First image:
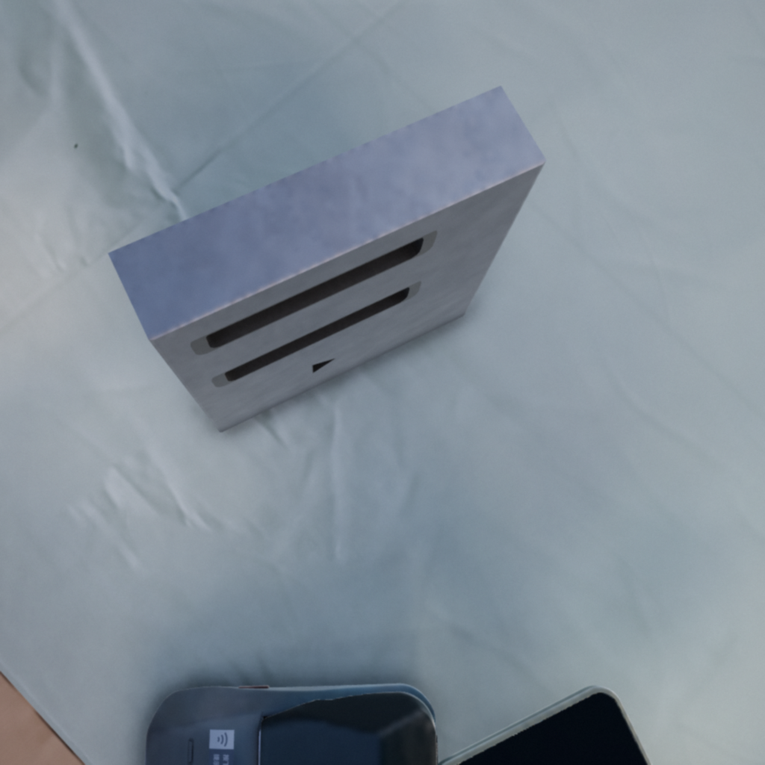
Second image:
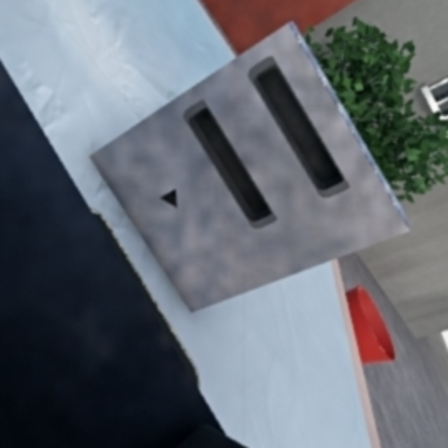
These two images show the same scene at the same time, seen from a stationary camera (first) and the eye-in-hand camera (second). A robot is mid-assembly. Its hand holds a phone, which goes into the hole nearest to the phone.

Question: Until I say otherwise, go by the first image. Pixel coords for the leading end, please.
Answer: [516, 723]
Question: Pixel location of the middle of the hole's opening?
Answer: [319, 334]
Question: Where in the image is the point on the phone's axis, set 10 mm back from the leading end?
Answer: [528, 749]
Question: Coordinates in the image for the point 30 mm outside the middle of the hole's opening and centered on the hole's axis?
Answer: [351, 397]
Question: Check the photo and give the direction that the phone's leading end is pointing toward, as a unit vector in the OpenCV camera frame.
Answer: [-0.41, -0.88, 0.23]
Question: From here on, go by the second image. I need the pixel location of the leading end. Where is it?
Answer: [142, 295]
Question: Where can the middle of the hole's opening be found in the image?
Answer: [229, 166]
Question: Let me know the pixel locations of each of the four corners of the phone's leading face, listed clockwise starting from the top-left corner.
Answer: [83, 220], [102, 209], [201, 371], [179, 377]
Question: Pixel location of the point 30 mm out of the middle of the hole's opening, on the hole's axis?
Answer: [220, 180]
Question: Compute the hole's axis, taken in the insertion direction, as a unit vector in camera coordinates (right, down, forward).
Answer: [0.39, -0.36, 0.85]
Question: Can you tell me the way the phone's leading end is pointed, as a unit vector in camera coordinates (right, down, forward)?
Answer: [0.40, -0.30, 0.87]
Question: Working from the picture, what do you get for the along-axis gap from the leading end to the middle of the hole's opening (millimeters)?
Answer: 170.6 mm
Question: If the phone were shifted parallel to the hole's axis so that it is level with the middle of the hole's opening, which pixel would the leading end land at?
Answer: [226, 165]
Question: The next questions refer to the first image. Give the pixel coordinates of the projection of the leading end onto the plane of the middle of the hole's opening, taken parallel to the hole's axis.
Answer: [316, 336]
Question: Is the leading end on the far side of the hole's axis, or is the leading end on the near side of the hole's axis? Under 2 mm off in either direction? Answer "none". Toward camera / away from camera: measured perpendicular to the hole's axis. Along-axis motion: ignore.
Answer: none
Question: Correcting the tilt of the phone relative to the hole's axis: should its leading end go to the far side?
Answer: no
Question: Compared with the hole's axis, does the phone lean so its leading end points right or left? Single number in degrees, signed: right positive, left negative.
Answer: 3
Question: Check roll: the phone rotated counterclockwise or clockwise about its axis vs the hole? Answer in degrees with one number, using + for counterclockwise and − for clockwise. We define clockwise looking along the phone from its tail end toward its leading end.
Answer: 0
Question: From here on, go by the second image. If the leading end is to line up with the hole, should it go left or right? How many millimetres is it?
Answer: right, 1.6 mm
